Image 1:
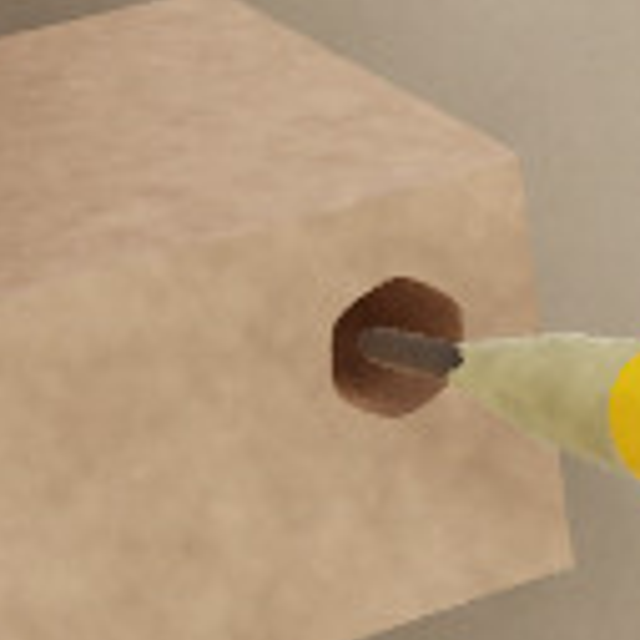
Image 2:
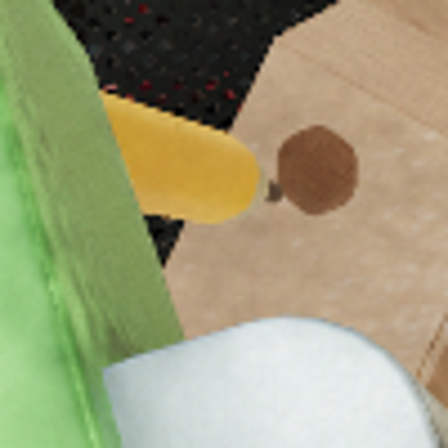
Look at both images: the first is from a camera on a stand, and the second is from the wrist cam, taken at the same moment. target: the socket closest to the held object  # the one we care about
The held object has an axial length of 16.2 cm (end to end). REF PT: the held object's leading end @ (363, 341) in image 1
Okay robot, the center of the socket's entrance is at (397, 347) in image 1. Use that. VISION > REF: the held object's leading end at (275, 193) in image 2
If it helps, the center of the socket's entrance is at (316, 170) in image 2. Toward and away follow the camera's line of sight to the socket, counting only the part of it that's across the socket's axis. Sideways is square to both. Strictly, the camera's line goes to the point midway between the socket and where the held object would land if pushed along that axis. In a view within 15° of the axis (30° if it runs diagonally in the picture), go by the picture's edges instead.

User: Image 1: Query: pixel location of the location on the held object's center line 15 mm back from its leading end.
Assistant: (533, 382)
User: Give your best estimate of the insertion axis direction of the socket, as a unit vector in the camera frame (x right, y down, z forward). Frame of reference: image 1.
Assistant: [-0.61, -0.27, 0.74]
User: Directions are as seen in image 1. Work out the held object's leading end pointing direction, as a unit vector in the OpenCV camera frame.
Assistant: [-0.75, -0.13, 0.65]
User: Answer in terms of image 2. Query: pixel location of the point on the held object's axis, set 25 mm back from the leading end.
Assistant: (217, 178)
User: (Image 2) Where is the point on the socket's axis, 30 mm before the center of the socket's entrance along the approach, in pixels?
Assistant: (247, 231)
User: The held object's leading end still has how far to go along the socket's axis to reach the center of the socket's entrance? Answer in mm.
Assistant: 2.9 mm
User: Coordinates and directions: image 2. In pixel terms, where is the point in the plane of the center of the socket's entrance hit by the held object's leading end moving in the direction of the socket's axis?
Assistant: (282, 187)
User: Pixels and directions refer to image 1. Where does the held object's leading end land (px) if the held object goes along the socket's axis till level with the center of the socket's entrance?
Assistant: (340, 326)
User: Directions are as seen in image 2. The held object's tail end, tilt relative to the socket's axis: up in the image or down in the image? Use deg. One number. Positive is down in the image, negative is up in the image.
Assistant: -12
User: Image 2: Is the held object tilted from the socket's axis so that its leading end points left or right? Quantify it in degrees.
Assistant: 0°
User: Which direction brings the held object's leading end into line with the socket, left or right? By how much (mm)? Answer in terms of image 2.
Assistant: 3.3 mm right
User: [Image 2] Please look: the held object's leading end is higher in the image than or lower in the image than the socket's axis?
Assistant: Lower
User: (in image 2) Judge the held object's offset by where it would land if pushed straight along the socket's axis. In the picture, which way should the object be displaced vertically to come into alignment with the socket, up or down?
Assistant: Up
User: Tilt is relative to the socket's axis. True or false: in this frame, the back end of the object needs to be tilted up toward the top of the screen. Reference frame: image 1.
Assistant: False
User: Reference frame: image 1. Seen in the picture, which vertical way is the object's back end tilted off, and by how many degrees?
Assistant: Up, 12°
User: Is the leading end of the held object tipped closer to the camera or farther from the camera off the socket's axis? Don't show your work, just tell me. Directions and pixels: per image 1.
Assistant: Closer
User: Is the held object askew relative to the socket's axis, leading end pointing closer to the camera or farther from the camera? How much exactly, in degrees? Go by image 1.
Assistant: 4° closer
